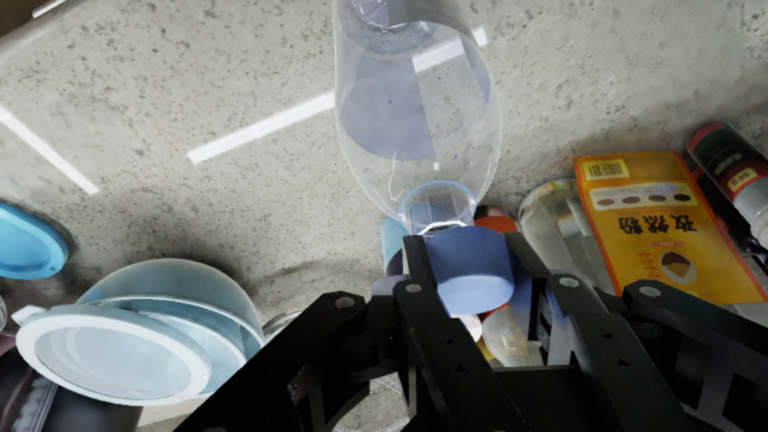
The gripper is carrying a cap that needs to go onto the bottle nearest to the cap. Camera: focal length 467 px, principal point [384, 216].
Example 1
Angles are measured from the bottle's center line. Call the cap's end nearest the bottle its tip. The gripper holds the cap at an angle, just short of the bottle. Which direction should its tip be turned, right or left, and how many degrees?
Left, 4 degrees
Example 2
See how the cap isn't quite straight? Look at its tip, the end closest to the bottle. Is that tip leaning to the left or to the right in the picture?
Right
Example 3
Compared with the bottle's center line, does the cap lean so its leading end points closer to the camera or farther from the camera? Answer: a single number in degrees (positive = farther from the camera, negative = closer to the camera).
-7
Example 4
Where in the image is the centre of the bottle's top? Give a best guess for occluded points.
[444, 243]
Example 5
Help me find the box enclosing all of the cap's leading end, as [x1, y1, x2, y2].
[421, 225, 505, 271]
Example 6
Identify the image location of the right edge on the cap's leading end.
[505, 243]
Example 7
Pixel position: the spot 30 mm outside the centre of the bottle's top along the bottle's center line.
[459, 313]
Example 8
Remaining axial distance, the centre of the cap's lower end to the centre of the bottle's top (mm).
4.7 mm
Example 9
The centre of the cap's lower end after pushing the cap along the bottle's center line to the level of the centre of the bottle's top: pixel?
[460, 240]
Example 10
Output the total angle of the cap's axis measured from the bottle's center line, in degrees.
8
